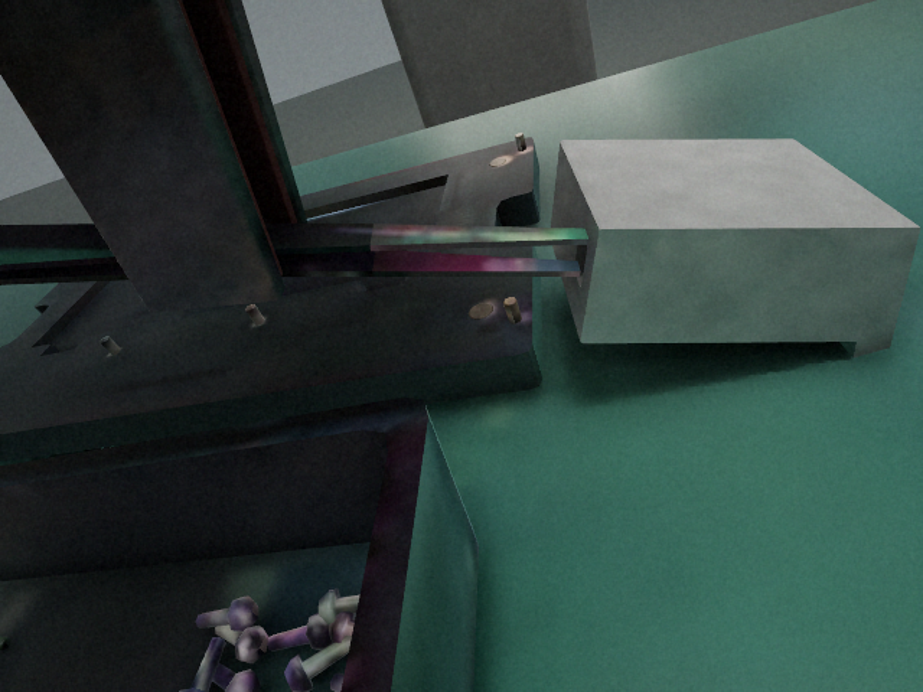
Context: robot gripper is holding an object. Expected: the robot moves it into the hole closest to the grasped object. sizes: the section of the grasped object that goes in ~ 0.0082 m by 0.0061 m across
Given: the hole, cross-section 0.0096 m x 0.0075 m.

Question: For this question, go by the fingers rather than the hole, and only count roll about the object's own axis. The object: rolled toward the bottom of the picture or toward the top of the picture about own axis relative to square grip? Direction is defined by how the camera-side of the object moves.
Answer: Down
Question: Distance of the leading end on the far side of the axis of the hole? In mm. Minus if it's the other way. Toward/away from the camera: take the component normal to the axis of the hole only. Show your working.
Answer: Leading end at [582, 253], hole at [580, 257]
Gap along the axis ≈ 1.1 mm
Pushed straight in, it lands at [588, 253]
Its miss has a component of 8.1 px to the near side
Scale that way ≈ 1.25 px/mm
Offset = 8.1 / 1.25 = 6.5 mm
=> -6.5
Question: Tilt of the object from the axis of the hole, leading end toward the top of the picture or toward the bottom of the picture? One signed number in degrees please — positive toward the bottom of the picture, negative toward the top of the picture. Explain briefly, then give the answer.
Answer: Leading end at [582, 253]
50 mm back along its center line: [300, 250]
If it were straight, that would be at [301, 254]
The difference has a component of 3.9 px toward the top of the picture
At about 5.74 px/mm, that's 3.9 / 5.74 = 0.7 mm
Its back end leans asin(0.7 / 50) = 1° that way, so its leading end points toward the bottom of the picture
=> 1
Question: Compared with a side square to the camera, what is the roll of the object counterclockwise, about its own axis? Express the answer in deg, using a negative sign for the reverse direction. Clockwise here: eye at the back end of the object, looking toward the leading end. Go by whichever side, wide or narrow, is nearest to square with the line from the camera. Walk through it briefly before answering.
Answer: Across its leading end, its midline runs from [578, 271] to [586, 233]
Square to the camera, that would run from [581, 276] to [583, 229]
So it's rolled about 35° clockwise
=> -35
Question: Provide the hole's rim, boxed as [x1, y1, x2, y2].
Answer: [573, 225, 587, 289]
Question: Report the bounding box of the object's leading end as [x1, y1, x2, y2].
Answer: [577, 228, 588, 276]
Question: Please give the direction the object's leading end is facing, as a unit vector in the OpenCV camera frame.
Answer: [1.00, 0.00, 0.03]
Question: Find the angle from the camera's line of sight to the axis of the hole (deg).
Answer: 77°
